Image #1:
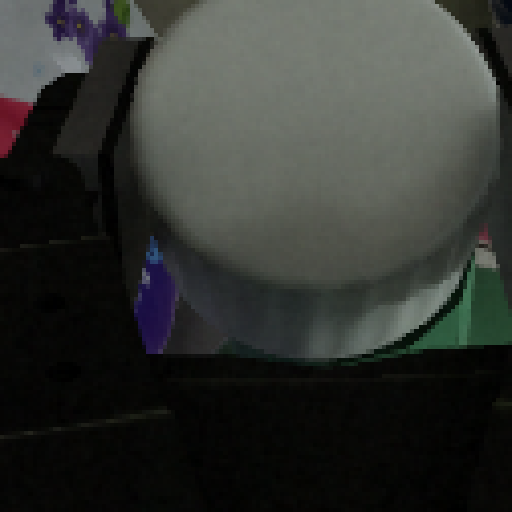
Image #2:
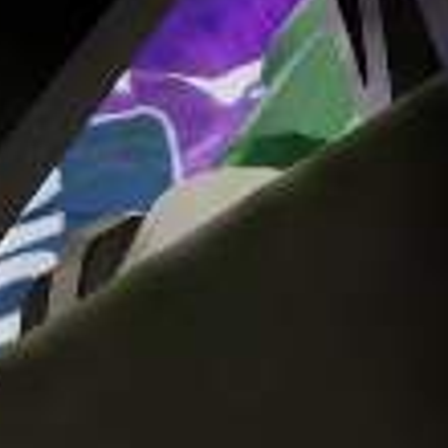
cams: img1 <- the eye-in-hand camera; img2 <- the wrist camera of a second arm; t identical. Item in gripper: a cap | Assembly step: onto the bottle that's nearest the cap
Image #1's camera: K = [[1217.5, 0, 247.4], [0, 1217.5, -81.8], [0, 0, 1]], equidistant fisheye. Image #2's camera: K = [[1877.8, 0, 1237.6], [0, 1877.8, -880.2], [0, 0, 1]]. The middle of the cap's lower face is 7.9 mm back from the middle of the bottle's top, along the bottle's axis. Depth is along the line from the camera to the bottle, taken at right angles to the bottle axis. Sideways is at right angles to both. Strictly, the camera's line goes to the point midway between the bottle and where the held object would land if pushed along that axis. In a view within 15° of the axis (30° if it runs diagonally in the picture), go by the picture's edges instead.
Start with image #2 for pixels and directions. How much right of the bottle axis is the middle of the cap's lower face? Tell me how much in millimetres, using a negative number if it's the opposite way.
-2.7

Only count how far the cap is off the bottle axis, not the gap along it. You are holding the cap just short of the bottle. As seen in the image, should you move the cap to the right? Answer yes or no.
Yes

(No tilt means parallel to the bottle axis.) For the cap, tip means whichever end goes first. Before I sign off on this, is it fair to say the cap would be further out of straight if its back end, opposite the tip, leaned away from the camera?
Yes

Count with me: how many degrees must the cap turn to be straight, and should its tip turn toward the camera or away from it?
9 degrees, away from the camera.
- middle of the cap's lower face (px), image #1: (316, 212)
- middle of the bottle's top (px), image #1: (341, 242)
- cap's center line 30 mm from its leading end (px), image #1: (318, 126)
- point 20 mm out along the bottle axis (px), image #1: (334, 163)
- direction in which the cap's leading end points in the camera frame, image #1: [0.04, 0.54, 0.84]
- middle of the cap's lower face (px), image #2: (262, 232)
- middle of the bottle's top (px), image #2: (296, 203)
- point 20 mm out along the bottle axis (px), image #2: (244, 283)
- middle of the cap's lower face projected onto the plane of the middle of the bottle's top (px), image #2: (282, 201)
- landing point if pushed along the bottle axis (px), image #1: (319, 242)
